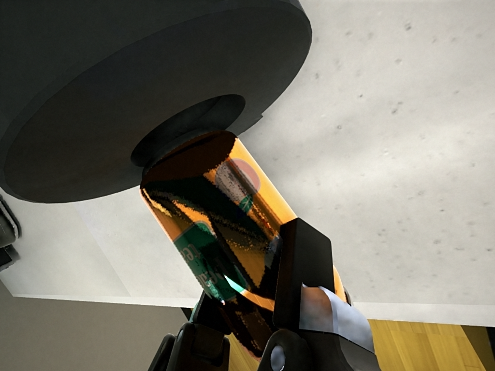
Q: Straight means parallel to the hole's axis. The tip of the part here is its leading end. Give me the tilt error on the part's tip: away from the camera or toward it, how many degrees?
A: Away from the camera, 10°
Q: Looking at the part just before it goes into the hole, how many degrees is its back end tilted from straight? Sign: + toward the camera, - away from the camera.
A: +10°
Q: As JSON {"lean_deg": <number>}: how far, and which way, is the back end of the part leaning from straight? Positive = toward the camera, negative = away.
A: {"lean_deg": 10}
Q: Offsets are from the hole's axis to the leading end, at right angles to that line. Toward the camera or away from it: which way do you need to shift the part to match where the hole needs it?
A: Toward
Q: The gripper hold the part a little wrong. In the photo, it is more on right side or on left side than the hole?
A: Left side
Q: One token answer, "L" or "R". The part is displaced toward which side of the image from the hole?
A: L
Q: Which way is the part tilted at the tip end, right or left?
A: Left
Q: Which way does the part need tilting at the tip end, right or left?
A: Right
